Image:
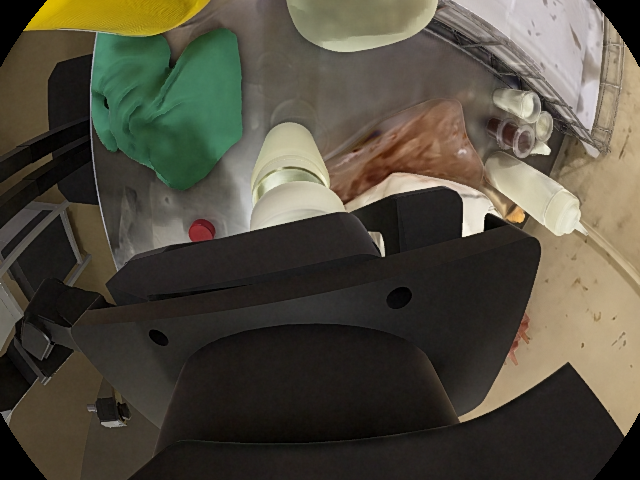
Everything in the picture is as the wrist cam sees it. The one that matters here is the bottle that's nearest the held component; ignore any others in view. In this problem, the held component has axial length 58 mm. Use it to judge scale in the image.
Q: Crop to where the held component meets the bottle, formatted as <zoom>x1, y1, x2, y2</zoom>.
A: <zoom>200, 150, 350, 300</zoom>
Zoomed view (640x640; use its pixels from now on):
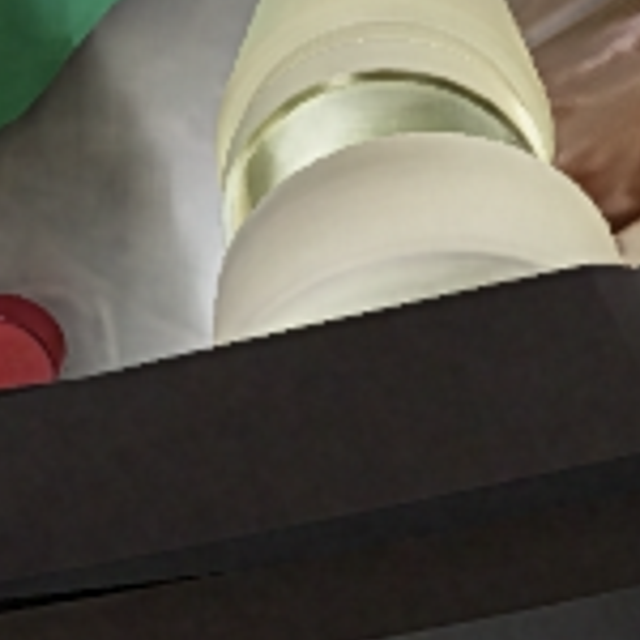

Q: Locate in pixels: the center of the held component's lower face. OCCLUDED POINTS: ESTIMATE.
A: (420,311)

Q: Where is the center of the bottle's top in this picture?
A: (386,227)

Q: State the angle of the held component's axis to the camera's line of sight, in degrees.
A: 39°

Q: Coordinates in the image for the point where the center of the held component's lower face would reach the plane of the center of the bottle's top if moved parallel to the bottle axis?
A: (414,237)

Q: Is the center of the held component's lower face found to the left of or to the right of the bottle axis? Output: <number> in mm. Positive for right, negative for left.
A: 4.0

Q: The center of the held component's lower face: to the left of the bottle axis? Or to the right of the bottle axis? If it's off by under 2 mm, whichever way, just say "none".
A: Right

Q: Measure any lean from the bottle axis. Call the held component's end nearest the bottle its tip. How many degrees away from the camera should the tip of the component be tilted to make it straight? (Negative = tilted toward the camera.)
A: 7°

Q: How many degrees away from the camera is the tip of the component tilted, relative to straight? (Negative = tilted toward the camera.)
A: -7°
